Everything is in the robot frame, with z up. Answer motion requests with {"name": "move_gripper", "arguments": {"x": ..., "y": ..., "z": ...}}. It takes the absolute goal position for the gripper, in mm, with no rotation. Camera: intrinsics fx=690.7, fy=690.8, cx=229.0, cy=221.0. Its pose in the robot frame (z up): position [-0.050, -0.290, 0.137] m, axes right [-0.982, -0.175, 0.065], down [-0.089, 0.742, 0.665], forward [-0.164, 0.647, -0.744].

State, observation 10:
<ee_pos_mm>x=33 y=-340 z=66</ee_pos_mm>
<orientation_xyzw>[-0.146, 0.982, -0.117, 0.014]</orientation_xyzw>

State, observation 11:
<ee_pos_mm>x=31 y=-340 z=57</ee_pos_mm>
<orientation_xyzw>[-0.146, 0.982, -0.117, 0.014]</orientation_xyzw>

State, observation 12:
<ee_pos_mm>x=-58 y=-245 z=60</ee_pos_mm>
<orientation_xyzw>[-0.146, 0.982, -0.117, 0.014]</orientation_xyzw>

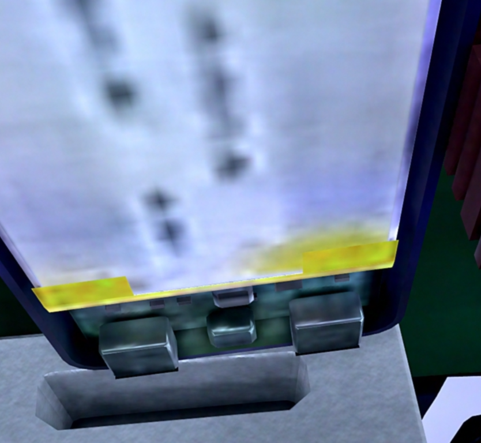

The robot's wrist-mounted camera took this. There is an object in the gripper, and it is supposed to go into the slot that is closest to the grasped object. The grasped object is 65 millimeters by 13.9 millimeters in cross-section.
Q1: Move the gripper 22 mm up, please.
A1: {"name": "move_gripper", "arguments": {"x": -58, "y": -245, "z": 82}}
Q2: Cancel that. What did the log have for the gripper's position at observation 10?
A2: x=33 y=-340 z=66
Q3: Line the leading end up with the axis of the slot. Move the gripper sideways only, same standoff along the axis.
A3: {"name": "move_gripper", "arguments": {"x": -43, "y": -242, "z": 57}}
